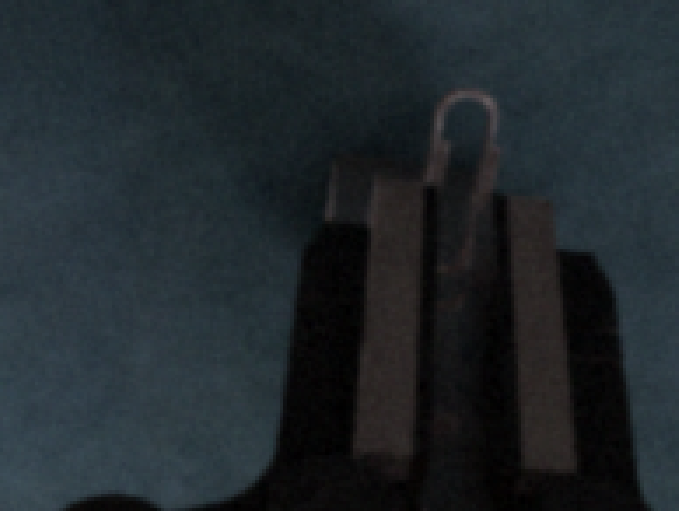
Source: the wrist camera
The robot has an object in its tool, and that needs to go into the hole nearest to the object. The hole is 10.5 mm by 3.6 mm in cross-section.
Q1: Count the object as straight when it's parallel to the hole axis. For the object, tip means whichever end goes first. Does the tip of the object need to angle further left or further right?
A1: Further left
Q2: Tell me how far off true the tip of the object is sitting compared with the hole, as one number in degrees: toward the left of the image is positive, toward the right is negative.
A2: -2°
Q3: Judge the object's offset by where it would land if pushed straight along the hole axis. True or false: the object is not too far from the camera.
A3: True
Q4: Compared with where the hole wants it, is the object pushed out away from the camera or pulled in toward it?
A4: Pulled in
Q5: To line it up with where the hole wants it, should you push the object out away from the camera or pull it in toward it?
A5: Push out
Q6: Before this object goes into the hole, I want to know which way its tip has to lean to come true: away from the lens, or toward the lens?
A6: Away from the lens
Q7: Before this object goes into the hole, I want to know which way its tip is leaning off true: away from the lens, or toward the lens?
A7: Toward the lens
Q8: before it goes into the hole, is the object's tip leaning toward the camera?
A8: yes
